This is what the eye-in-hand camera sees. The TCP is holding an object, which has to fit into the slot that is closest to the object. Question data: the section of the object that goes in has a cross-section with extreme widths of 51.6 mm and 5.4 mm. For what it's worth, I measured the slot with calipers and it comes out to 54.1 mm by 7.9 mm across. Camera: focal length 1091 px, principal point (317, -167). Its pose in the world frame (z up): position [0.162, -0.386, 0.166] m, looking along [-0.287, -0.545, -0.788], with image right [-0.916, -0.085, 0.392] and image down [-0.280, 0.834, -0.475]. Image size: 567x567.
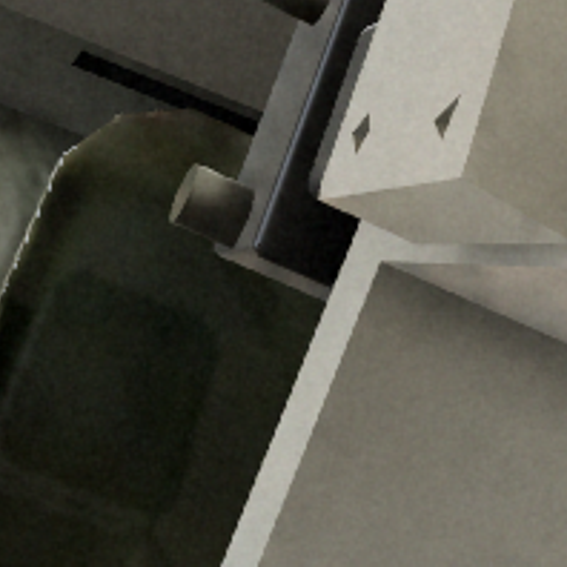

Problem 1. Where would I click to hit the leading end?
(251, 138)

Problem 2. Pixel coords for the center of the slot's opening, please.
(224, 117)

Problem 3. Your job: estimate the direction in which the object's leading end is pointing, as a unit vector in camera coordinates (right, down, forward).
[0.26, -0.78, 0.57]

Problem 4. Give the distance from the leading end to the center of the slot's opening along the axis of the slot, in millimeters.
2.0

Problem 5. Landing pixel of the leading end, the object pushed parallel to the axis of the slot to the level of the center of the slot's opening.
(254, 127)

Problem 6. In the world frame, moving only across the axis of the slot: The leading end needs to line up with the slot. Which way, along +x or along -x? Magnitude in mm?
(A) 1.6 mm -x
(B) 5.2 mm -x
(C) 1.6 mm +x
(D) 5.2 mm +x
D

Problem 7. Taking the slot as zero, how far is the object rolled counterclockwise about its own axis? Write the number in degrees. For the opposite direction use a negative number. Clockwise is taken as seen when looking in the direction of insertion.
0

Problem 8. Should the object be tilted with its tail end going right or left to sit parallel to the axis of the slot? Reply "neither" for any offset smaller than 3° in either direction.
neither

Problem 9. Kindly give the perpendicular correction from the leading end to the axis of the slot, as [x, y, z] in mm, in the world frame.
[5.2, -0.9, -1.1]

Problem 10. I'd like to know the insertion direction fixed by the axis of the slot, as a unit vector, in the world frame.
[-0.17, -0.99, 0.00]

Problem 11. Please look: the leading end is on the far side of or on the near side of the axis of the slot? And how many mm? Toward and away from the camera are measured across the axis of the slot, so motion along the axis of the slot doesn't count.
0.2 mm to the far side

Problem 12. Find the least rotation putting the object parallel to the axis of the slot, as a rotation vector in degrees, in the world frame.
[1, 0, 1]

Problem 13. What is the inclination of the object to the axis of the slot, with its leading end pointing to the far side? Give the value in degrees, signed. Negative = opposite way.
-1

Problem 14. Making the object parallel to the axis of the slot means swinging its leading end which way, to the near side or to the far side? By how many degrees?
1° to the far side
